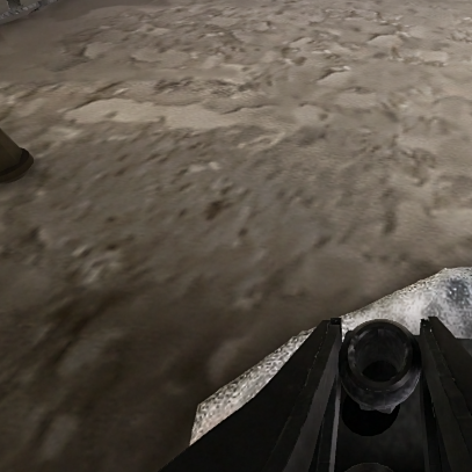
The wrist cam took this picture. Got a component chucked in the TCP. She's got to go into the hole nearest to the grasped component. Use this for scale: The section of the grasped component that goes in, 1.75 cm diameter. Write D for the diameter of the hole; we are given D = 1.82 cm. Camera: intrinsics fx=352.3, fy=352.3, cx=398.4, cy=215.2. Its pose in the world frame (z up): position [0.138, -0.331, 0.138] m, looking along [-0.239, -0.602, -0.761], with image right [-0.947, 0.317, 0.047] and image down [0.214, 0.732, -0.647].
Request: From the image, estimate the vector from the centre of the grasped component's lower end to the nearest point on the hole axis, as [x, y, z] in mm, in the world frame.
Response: [4.1, 3.2, 0.0]
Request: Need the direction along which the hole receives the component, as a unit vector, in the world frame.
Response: [0.00, 0.00, -1.00]
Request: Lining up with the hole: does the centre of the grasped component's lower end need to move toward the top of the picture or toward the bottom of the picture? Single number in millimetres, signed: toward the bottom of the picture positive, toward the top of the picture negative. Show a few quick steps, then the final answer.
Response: Leading end at [379, 384], hole at [369, 400]
Gap along the axis ≈ 1.0 mm
Pushed straight in, it lands at [379, 385]
Its miss has a component of 15.3 px toward the top of the picture
Scale that way ≈ 3.57 px/mm
Offset = 15.3 / 3.57 = 4.3 mm
=> +4.3
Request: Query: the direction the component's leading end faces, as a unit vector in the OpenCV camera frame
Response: [-0.05, 0.64, 0.76]
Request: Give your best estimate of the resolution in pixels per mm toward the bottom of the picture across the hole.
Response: 3.7
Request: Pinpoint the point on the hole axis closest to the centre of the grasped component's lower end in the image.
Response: [369, 399]
